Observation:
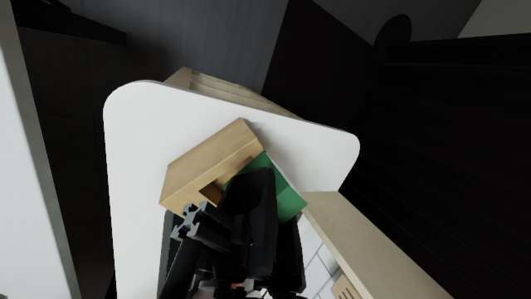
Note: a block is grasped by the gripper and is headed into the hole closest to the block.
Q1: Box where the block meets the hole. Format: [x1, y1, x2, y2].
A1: [160, 90, 330, 260]
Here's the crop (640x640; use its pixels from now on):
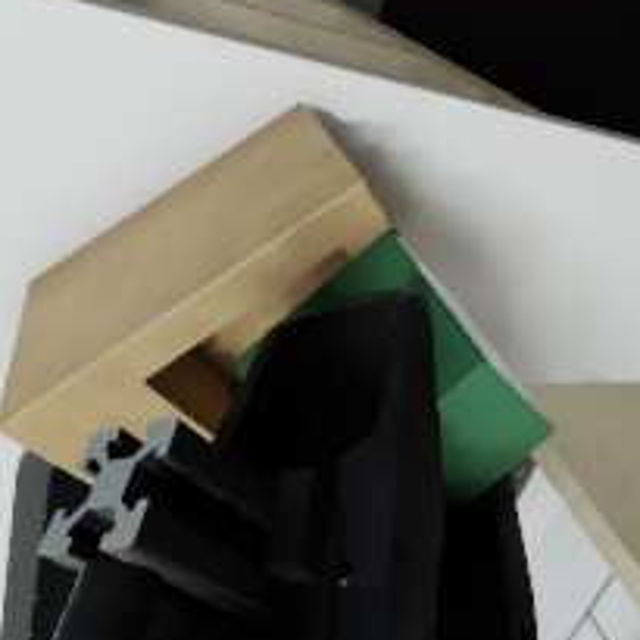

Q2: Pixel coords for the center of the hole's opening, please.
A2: (288, 359)

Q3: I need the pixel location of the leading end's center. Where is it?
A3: (350, 325)

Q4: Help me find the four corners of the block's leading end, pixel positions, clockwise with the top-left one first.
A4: (234, 358), (388, 226), (453, 297), (318, 412)

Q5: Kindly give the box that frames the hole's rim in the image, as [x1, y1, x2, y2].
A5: [141, 245, 411, 458]

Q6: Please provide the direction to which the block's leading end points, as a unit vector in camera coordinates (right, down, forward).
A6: [-0.37, -0.48, 0.80]

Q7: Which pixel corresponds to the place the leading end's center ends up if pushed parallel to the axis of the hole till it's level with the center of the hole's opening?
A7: (348, 322)

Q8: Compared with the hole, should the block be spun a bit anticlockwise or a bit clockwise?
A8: clockwise

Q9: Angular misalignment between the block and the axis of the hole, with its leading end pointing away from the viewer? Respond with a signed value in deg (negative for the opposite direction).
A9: -1

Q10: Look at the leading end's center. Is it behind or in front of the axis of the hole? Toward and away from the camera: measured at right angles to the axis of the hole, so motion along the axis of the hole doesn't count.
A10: in front

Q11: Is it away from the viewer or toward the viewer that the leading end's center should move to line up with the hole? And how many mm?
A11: 2.5 mm away
